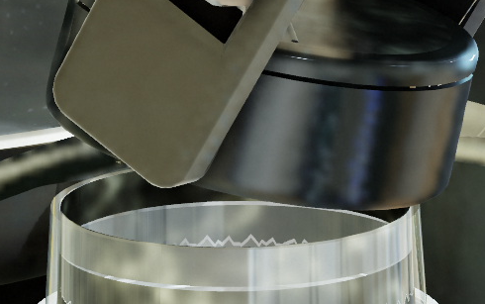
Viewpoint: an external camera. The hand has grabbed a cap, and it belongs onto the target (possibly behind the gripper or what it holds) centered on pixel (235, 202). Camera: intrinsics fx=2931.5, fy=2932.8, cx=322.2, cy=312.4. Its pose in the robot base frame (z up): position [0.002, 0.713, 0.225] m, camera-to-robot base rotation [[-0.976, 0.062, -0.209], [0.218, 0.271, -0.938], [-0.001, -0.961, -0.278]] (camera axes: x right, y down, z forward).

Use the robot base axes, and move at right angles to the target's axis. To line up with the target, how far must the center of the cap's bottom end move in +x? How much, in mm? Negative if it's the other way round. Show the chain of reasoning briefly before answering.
Move right ≈ -1.7 mm, along [-0.98, 0.19, 0.00]
Move away from the camera ≈ -6.5 mm, along [-0.19, -0.98, 0.00]
x: -1.7 × -0.98 + -6.5 × -0.19 = 2.9 mm
Final answer: 2.9

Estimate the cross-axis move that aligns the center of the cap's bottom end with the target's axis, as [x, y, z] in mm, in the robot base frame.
[2.9, 6.1, 0.0]

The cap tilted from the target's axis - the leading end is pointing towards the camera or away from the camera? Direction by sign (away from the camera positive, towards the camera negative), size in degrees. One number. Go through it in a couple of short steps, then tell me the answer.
If it were straight, the cap would be seen about 77° from end-on
It's seen about 75° from end-on
Its rear end leans 77 - 75 = 2° towards the camera, so its leading end points away from the camera
Final answer: 2

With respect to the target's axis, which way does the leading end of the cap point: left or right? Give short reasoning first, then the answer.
Leading end at (247, 140)
10 mm back along its center line: (262, 68)
If it were straight, that would be at (246, 65)
The difference has a component of 15.8 px right
At about 7.58 px/mm, that's 15.8 / 7.58 = 2.1 mm
Its rear end leans asin(2.1 / 10) = 12° that way, so its leading end points left
Final answer: left

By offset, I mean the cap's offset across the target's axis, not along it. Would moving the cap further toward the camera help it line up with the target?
Yes

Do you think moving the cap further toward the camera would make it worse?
No

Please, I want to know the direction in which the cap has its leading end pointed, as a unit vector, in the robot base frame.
[0.20, -0.09, -0.98]

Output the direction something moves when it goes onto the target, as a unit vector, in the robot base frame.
[0.00, 0.00, -1.00]

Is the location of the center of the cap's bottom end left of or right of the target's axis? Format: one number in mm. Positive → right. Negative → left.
1.7

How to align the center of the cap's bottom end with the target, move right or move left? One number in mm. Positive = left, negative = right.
1.7
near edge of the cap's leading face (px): (246, 198)
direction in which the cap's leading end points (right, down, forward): [-0.21, 0.93, 0.31]
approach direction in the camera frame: [0.00, 0.96, 0.28]
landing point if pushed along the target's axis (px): (247, 190)
